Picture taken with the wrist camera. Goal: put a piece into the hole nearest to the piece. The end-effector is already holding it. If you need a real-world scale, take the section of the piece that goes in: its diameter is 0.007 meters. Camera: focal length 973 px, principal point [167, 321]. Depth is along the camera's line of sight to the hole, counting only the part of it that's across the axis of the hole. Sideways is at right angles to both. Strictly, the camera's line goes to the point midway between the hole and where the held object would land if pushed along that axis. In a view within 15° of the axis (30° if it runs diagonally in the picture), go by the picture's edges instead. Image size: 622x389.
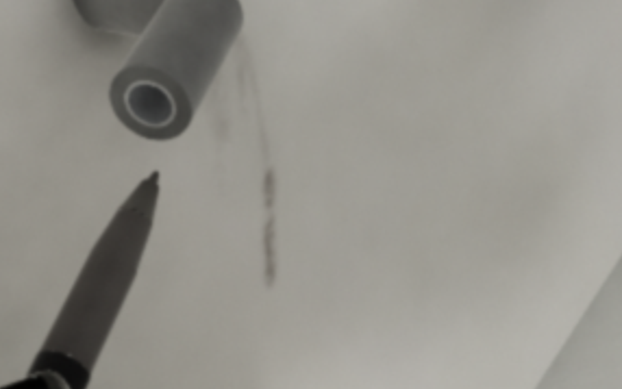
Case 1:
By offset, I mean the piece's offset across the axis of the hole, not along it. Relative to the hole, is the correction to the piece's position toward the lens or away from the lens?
Toward the lens
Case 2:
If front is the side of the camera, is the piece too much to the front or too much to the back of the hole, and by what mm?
Too much to the back, 10.4 mm.
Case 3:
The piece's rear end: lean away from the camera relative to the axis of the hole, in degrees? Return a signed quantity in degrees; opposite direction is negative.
10
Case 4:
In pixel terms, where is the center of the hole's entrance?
[150, 104]
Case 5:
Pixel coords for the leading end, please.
[157, 171]
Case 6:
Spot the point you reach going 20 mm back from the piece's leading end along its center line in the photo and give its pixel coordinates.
[116, 256]
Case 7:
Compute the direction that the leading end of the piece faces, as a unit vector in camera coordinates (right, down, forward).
[0.35, -0.81, 0.48]
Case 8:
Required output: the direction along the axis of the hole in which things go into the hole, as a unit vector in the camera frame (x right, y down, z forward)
[0.33, -0.71, 0.62]
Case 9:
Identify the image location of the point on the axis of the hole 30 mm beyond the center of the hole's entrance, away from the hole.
[84, 213]
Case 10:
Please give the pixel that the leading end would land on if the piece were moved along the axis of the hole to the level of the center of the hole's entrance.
[162, 162]
